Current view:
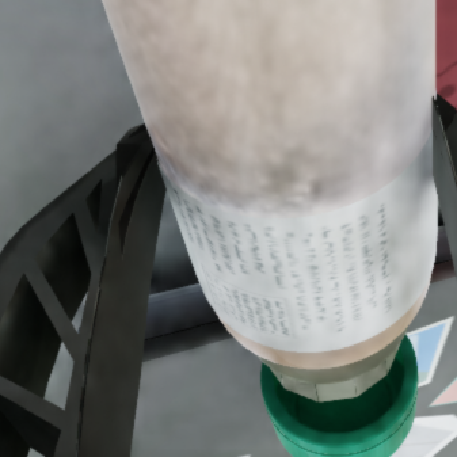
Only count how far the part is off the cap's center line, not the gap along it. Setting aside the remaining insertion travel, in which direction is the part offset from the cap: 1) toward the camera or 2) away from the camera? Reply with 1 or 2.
2

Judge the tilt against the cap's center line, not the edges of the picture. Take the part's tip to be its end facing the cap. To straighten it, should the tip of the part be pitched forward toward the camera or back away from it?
The tip should be pitched forward toward the camera.

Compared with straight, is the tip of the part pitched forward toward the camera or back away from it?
The tip is pitched back away from the camera.
